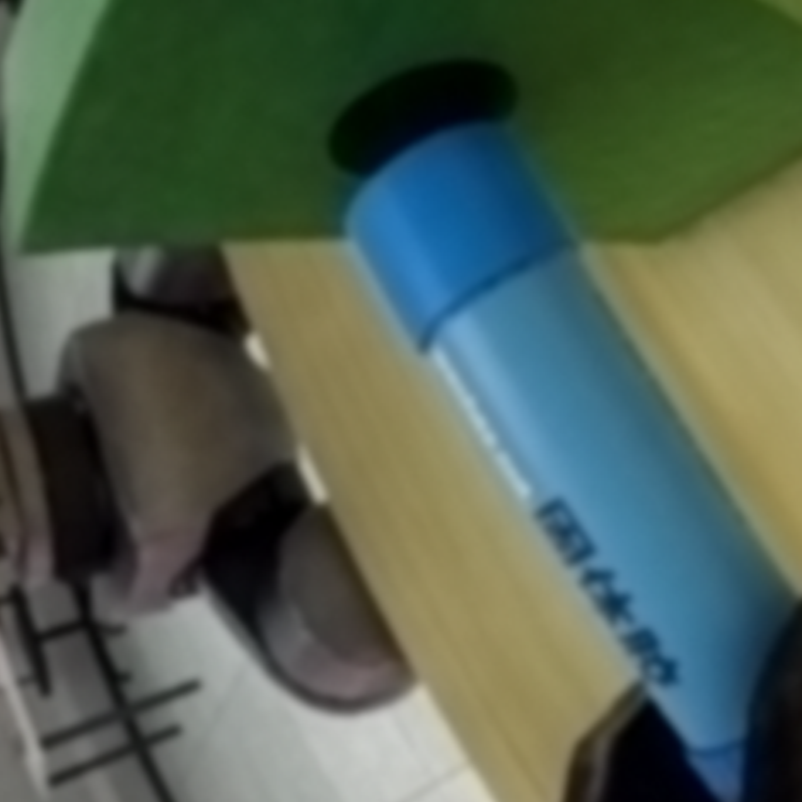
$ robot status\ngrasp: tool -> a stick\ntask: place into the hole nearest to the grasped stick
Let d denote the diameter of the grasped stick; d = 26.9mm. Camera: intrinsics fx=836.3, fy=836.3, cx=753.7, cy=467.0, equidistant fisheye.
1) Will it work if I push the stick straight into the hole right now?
No. Tilt the stick's rear end 12 deg left and 3 deg closer to the camera, pivoting on its leading end. Shift the stick 1.9 mm right and 3.4 mm closer to the camera. Then slide it straight in.
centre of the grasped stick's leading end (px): (427, 182)
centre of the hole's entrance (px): (423, 122)
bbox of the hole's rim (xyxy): [327, 59, 518, 177]
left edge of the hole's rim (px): (328, 157)
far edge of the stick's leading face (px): (437, 214)
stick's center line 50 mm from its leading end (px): (617, 487)
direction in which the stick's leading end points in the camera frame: [-0.54, -0.84, -0.10]
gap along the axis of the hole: 7.5 mm
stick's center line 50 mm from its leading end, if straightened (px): (548, 523)
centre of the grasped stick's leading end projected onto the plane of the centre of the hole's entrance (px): (414, 138)
